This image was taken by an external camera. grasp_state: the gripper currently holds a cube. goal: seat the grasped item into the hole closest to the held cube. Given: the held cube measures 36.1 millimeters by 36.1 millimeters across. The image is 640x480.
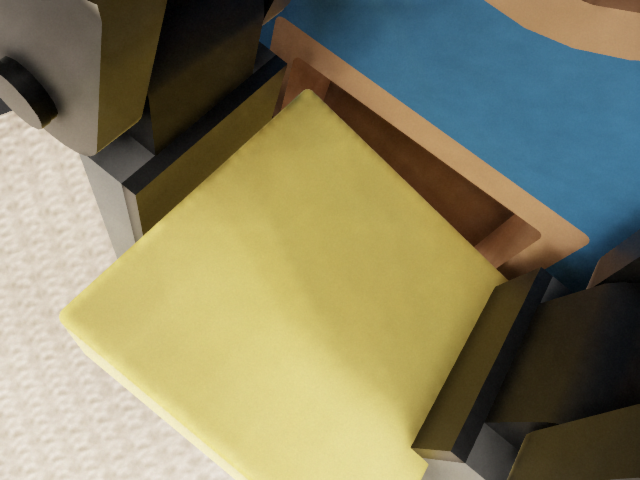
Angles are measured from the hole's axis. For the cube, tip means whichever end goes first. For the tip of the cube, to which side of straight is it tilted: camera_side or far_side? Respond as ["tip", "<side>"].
["tip", "camera_side"]
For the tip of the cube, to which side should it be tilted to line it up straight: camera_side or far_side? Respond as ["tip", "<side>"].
["tip", "far_side"]
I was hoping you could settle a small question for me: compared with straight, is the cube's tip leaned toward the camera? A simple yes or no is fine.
Yes
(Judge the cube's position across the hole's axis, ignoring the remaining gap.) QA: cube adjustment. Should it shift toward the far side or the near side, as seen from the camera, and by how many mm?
Near side, 2.1 mm
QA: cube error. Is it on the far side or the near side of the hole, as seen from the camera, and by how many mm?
Far side, 2.1 mm
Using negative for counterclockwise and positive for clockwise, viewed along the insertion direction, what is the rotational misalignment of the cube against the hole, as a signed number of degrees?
+12°
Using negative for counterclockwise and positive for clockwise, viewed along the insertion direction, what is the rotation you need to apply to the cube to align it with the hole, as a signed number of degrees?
-12°
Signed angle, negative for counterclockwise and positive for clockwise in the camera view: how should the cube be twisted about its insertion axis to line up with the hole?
-12°
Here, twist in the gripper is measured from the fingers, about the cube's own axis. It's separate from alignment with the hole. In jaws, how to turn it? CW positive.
-8°
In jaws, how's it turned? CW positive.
+8°
